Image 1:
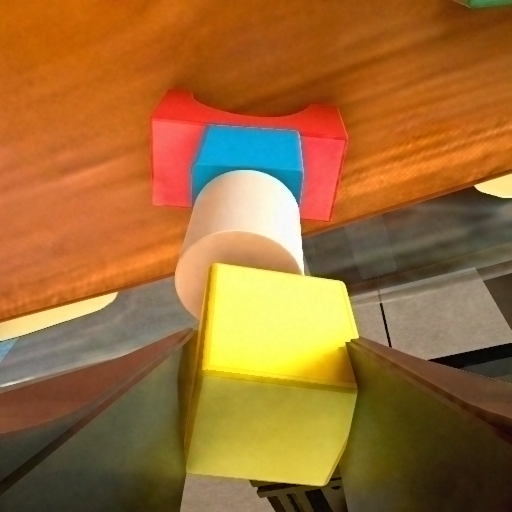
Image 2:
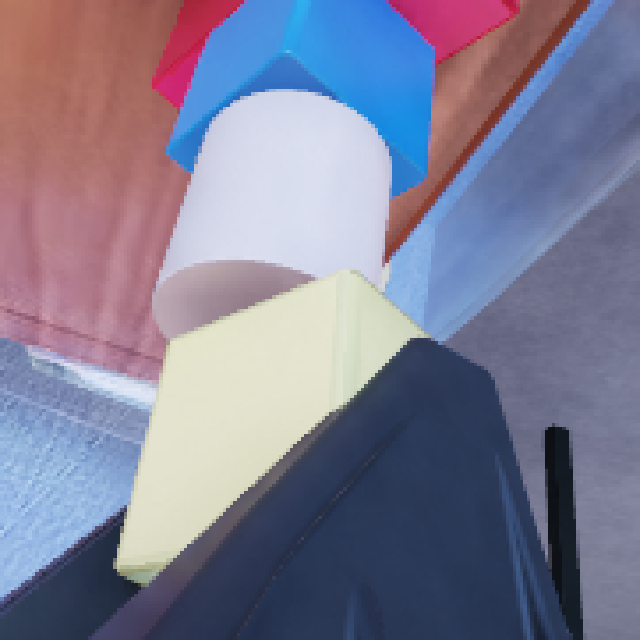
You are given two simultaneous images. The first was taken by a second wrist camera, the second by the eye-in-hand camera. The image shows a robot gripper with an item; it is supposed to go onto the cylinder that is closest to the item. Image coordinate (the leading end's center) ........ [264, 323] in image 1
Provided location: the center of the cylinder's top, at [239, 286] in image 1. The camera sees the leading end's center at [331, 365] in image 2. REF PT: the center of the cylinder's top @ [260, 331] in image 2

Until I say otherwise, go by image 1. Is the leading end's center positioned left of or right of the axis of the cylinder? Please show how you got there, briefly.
Leading end at [264, 323], cylinder at [239, 286]
Gap along the axis ≈ 3.4 mm
Pushed straight on, it lands at [265, 313]
Its miss has a component of 27.4 px right
Scale that way ≈ 4.48 px/mm
Offset = 27.4 / 4.48 = 6.1 mm
Answer: Right

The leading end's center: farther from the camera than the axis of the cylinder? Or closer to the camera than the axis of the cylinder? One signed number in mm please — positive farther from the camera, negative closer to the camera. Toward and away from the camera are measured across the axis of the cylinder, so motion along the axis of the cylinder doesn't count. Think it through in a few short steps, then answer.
Image 1: leading end at [264, 323], cylinder at [239, 286]
Image 2: leading end at [331, 365], cylinder at [260, 331]
Let g be the gap along the axis, d the offset away from image 1's camera, and s the offset to the right in image 1
s ≈ 6.1 mm
In image 1 it looks 7.5 mm out along the axis: 0.62 g + 0.78 d - 0.04 s = 7.5
In image 2 it looks 9.4 mm across the axis (right is positive): 0.82 d + 0.57 s = 9.4
Solving: g = 3.4 mm, d = 7.2 mm
Answer: 7.2

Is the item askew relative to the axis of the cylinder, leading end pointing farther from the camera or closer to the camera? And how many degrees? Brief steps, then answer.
If it were straight, the item would be seen about 42° from end-on
It's seen about 44° from end-on
Its back end leans 44 - 42 = 2° farther from the camera, so its leading end points closer to the camera
Answer: 2° closer

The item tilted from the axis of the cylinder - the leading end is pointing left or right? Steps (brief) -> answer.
Leading end at [264, 323]
20 mm back along its center line: [266, 398]
If it were straight, that would be at [262, 395]
The difference has a component of 3.9 px right
At about 5.32 px/mm, that's 3.9 / 5.32 = 0.7 mm
Its back end leans asin(0.7 / 20) = 2° that way, so its leading end points left
Answer: Left
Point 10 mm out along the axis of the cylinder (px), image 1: [236, 317]
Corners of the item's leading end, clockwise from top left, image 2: [162, 338], [352, 258], [501, 393], [317, 440]
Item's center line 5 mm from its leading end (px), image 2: [328, 402]
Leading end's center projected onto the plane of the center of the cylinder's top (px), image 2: [334, 343]

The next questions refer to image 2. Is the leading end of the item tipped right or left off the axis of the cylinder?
Left
